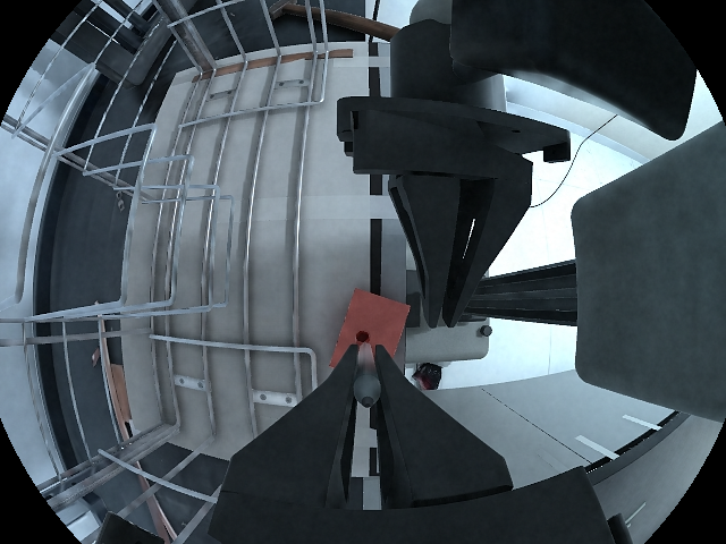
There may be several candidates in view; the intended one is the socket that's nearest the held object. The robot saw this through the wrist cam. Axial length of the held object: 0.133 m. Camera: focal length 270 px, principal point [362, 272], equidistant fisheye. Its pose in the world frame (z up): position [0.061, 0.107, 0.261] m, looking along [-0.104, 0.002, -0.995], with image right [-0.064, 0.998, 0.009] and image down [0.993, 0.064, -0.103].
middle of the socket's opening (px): [362, 338]
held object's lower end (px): [365, 348]
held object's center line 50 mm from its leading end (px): [366, 358]
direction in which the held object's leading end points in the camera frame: [0.01, 0.17, 0.98]
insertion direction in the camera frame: [-0.01, 0.10, 0.99]
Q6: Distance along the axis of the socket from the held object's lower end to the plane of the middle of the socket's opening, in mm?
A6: Can't tell exactly when looking along the axis: about 5 to 26 mm. A look from the side would help.
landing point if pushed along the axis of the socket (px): [365, 346]
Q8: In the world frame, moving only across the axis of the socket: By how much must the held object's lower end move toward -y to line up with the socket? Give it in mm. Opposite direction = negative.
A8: 2.8
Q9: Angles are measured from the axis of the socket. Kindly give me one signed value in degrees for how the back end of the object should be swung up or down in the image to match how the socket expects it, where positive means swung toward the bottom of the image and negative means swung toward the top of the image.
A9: +4.1°
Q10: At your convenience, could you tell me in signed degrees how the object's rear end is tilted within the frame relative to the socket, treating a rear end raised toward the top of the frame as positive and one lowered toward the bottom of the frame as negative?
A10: +4.1°
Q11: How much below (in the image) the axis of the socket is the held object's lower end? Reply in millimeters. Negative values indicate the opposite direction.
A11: 6.1
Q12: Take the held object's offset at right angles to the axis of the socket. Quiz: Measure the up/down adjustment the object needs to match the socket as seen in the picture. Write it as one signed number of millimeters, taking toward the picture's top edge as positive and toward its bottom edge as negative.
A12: +6.1 mm
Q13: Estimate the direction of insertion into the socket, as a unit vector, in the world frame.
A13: [0.00, 0.00, -1.00]
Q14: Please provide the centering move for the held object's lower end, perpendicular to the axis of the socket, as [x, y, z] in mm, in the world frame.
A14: [-5.9, -2.8, 0.0]
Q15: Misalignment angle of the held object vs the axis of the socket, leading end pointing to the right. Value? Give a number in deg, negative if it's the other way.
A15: 0.8
